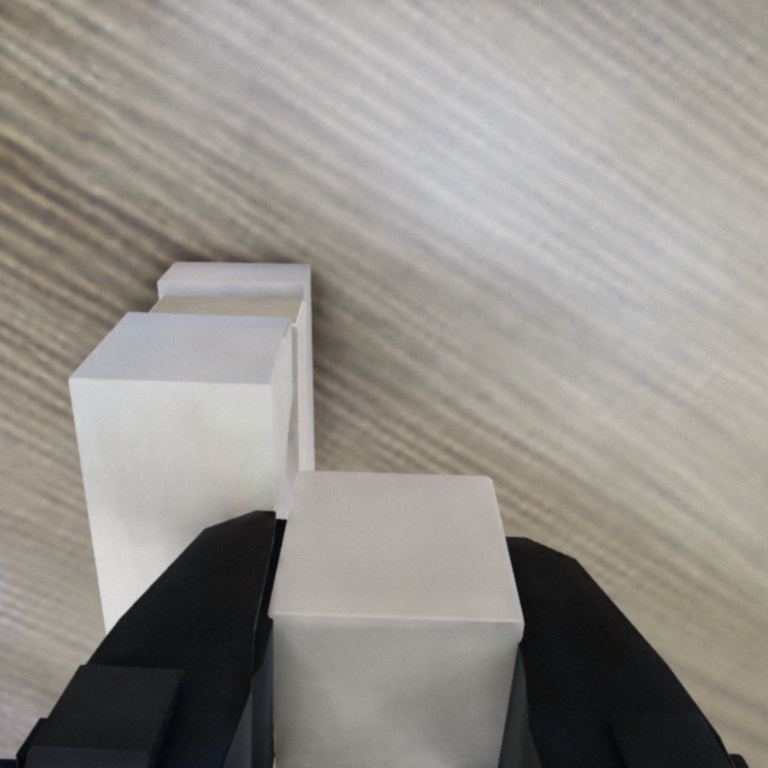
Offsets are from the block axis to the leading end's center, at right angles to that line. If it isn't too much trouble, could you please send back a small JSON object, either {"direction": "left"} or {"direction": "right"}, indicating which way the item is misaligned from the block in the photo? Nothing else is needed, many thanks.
{"direction": "right"}
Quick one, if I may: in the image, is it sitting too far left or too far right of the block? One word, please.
right
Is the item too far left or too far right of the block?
right
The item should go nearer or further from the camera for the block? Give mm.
Further, 10.5 mm.
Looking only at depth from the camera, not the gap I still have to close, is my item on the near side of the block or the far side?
It's on the near side.
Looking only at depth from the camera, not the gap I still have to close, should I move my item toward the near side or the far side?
Toward the far side.
